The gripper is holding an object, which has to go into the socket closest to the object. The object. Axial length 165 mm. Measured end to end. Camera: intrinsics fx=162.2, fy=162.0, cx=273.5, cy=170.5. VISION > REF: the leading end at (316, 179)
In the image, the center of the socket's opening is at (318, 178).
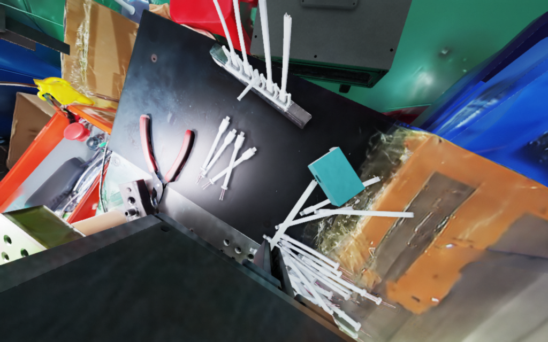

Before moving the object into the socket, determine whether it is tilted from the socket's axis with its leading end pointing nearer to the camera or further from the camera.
Nearer

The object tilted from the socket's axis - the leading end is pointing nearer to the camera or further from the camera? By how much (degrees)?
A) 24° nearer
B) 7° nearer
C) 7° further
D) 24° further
B

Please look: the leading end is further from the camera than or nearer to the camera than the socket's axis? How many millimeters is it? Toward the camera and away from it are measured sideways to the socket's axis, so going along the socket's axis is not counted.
Unclear from this view: probably between 18.0 mm nearer and 2.0 mm nearer. I'd look again from closer, or from another side.

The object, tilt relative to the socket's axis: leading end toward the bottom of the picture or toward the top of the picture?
Up

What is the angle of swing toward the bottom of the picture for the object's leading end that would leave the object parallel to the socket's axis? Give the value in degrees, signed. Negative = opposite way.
+22
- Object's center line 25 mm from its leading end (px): (304, 198)
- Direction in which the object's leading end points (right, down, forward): [0.56, -0.83, 0.08]
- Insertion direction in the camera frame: [0.84, -0.53, 0.12]
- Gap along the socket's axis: 4.0 mm
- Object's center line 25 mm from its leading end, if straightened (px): (298, 192)
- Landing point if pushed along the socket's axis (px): (319, 177)
